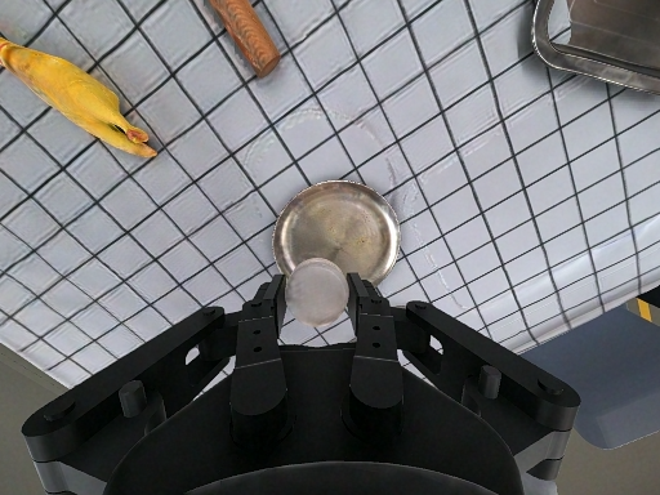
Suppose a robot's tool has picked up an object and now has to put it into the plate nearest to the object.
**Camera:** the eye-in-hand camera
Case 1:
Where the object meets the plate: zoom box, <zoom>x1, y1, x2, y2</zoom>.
<zoom>170, 90, 430, 350</zoom>
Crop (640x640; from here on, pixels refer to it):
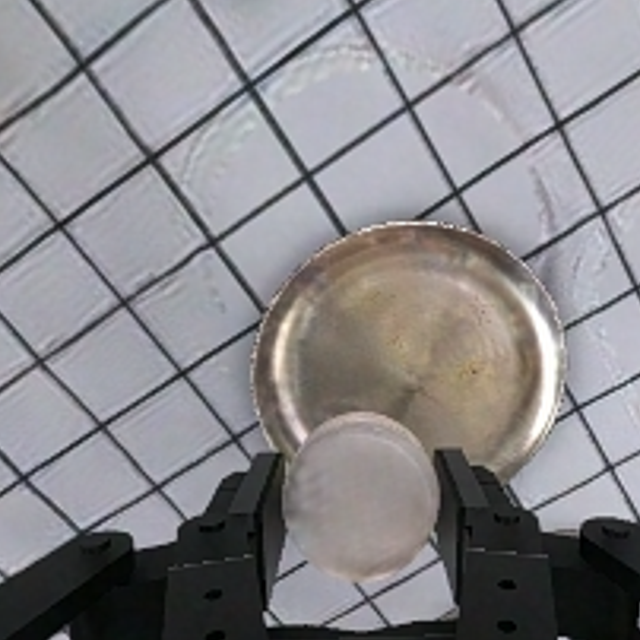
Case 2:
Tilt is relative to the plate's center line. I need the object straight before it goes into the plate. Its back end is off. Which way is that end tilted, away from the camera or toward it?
Toward the camera.
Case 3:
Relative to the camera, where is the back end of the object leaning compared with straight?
Toward the camera
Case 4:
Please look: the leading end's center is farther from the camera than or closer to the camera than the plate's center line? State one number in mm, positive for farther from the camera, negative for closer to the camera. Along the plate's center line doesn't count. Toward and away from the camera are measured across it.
-15.0
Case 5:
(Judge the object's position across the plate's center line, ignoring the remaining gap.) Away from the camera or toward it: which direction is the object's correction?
Away from the camera.
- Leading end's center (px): [361, 484]
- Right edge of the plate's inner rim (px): [564, 366]
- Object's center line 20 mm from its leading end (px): [361, 507]
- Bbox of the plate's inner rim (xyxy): [259, 227, 563, 512]
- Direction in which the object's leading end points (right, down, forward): [-0.05, -0.10, 0.99]
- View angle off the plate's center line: 22°
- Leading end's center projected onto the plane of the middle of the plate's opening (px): [361, 356]
